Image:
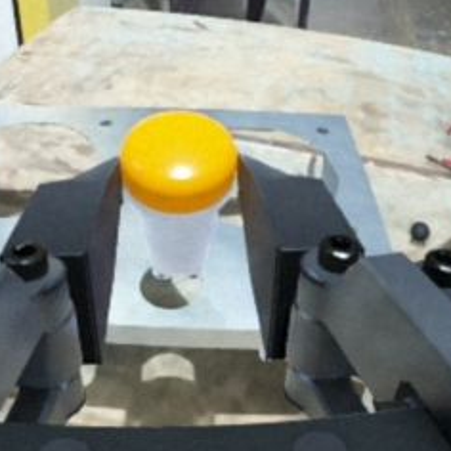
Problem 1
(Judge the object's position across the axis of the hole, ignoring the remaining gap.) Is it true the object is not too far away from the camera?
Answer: Yes
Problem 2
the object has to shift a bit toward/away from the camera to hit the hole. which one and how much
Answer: away, 10 mm
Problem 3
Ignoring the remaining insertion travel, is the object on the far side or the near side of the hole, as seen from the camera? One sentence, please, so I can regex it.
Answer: It is on the near side.
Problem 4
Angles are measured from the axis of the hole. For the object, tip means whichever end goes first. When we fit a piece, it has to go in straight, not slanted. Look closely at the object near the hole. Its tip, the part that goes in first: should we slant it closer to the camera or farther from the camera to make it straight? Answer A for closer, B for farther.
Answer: A
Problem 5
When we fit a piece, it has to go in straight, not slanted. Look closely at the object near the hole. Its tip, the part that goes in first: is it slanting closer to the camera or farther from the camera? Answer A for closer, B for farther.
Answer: B
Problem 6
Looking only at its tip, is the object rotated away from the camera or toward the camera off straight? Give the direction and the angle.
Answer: Away from the camera, 9°
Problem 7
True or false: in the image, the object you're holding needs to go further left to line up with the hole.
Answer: True
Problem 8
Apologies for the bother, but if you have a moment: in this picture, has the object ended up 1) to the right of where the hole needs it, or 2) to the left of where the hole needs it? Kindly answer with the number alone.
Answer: 1
